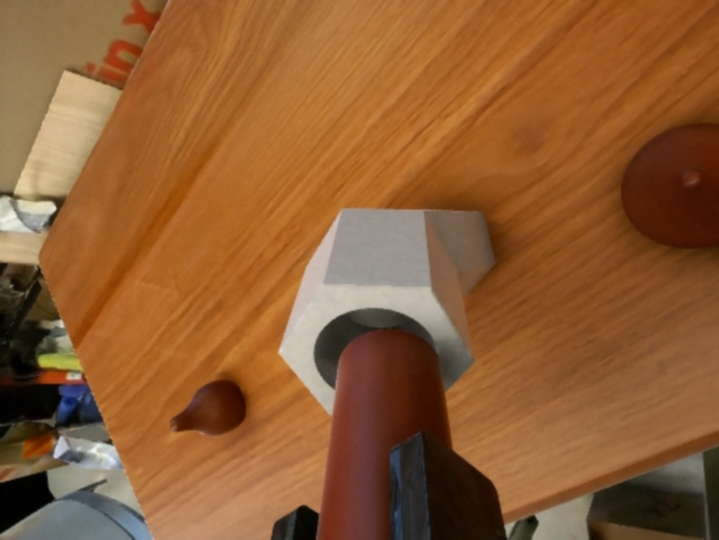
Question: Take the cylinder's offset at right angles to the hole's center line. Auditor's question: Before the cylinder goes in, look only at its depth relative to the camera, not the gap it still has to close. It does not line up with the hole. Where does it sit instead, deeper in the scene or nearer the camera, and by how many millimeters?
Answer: Deeper in the scene, 2.5 mm

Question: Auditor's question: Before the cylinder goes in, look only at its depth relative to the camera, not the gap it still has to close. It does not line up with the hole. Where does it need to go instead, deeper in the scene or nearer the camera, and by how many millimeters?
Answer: Nearer the camera, 2.5 mm

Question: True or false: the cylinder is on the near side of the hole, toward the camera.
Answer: False

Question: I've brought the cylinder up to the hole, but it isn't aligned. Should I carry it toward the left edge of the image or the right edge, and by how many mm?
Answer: The left edge, 3.8 mm

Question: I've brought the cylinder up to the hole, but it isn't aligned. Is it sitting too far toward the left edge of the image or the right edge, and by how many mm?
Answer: The right edge, 3.8 mm

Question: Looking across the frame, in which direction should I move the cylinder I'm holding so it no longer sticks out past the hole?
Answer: To the left.
